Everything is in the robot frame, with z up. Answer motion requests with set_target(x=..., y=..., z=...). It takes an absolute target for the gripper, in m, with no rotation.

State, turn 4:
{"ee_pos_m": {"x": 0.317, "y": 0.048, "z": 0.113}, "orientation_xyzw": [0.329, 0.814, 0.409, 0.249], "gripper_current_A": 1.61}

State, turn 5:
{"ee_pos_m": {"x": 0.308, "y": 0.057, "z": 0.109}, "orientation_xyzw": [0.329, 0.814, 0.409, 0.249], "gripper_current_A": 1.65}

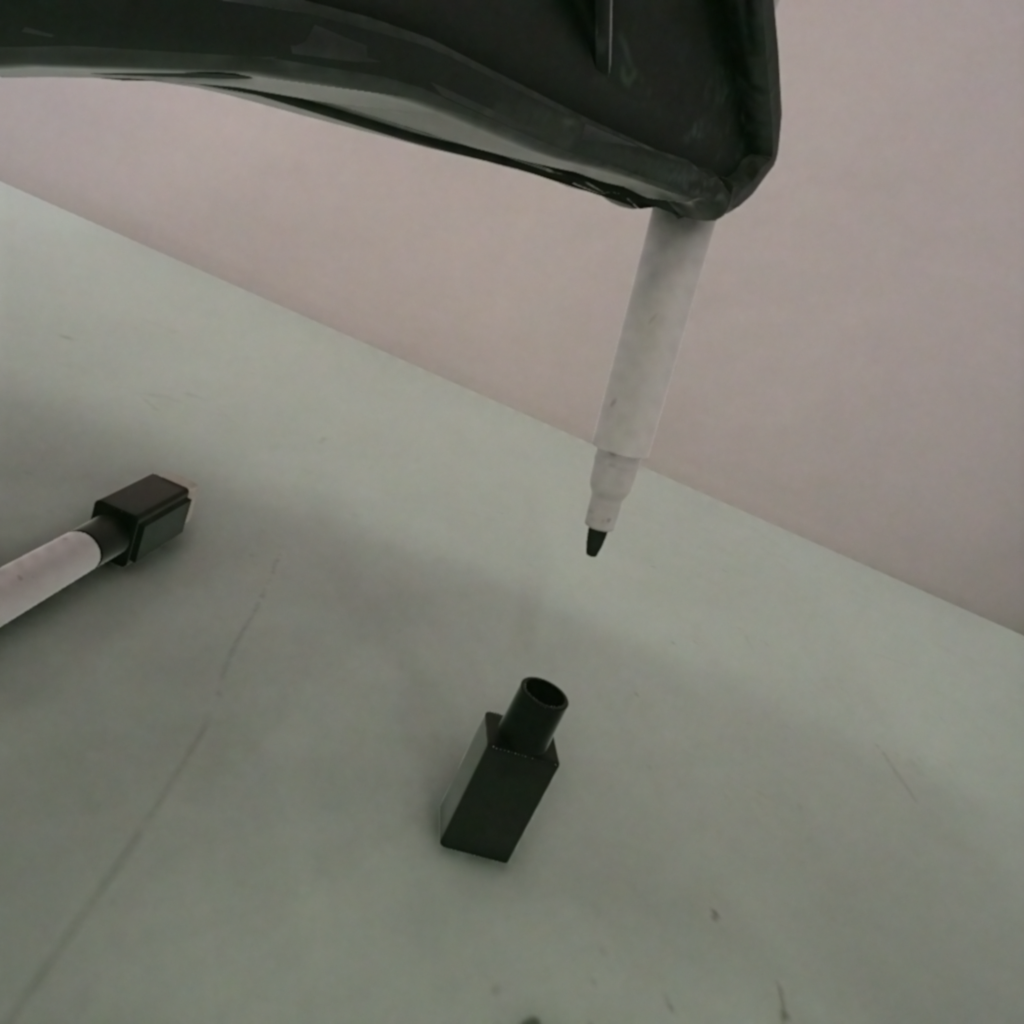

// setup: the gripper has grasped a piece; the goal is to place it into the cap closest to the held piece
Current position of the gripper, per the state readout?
{"x": 0.308, "y": 0.057, "z": 0.109}

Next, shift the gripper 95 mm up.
set_target(x=0.308, y=0.057, z=0.204)

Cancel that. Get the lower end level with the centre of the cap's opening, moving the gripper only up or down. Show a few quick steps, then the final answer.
Now at {"x": 0.308, "y": 0.057, "z": 0.109}
Move by {"x": 0.000, "y": 0.000, "z": -0.026}
x: 0.308 + 0.000 = 0.308
y: 0.057 + 0.000 = 0.057
z: 0.109 - 0.026 = 0.083
Answer: set_target(x=0.308, y=0.057, z=0.083)
